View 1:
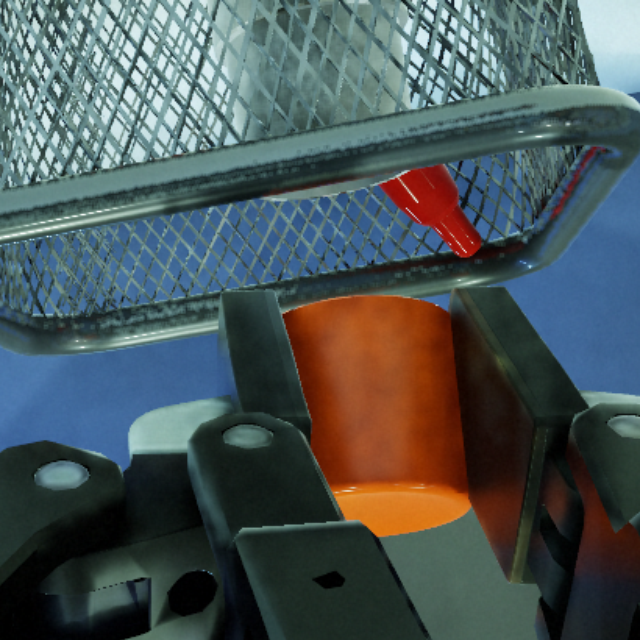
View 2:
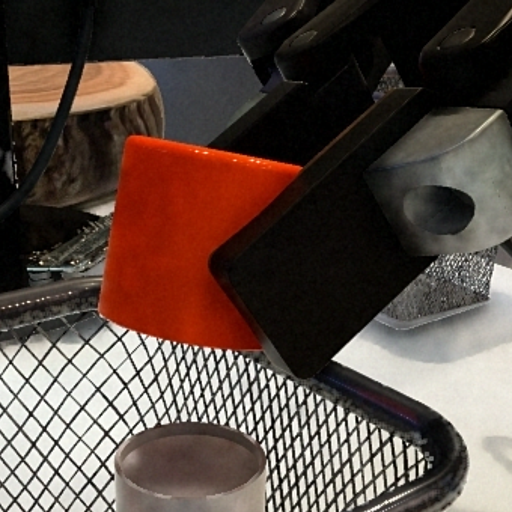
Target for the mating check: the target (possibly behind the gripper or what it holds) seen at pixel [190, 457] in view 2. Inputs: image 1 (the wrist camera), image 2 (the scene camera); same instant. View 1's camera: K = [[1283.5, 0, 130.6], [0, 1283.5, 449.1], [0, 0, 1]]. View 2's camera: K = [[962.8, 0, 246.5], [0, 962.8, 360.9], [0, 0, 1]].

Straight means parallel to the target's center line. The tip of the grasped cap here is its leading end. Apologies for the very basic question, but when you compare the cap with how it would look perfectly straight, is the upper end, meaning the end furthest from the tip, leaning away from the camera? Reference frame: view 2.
Yes
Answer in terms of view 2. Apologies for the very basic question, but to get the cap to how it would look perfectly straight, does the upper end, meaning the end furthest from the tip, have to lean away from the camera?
No
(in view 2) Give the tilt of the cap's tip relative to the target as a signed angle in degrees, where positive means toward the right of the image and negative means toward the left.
-10°
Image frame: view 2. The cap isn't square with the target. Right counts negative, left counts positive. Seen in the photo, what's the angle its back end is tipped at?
-10°
